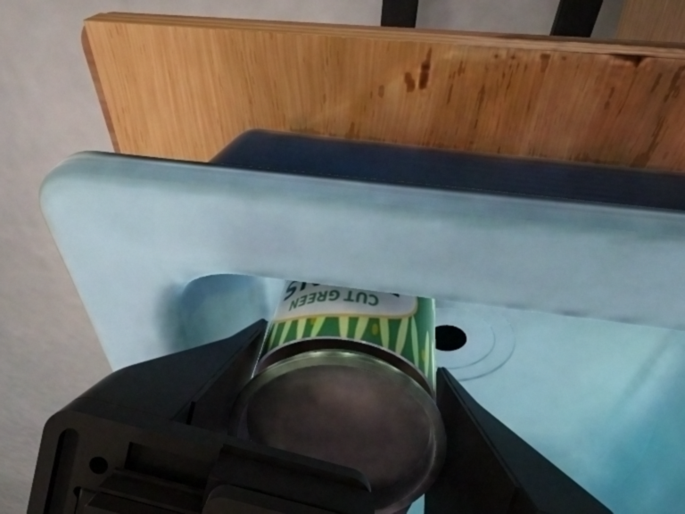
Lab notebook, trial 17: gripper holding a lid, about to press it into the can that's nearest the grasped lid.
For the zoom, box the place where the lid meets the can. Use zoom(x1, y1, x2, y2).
zoom(170, 164, 520, 514)
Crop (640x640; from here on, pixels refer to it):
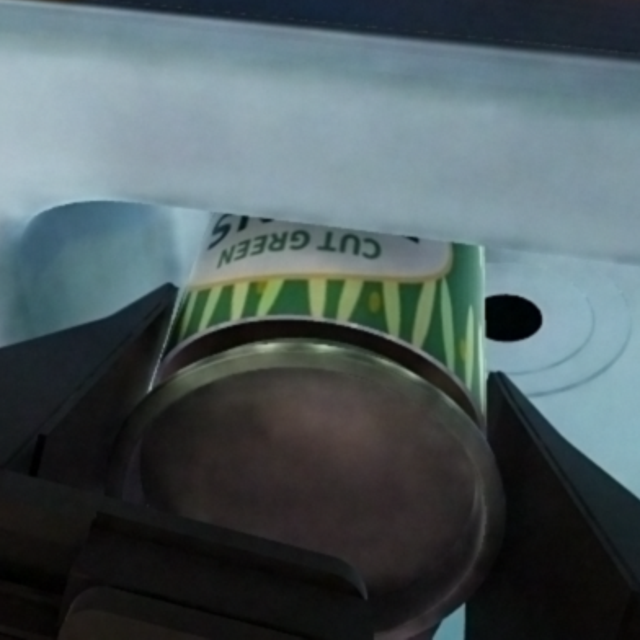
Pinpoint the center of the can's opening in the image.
(315, 427)
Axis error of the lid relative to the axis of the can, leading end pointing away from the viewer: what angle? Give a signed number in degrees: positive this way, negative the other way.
16
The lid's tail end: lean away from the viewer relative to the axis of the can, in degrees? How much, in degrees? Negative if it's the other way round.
-16
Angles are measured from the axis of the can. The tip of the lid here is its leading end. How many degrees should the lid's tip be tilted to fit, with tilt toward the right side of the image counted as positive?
2°
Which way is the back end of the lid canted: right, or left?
It's canted right.
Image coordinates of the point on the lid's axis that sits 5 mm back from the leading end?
(304, 496)
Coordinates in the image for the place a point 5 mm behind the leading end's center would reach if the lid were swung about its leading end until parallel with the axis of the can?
(302, 501)
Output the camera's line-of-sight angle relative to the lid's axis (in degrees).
44
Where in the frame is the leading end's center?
(306, 475)
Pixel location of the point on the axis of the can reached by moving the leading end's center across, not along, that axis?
(306, 478)
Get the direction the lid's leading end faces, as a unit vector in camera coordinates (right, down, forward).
[0.07, -0.40, 0.91]
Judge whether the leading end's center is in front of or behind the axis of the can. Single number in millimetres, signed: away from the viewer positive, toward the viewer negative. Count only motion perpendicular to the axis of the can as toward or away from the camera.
-1.1
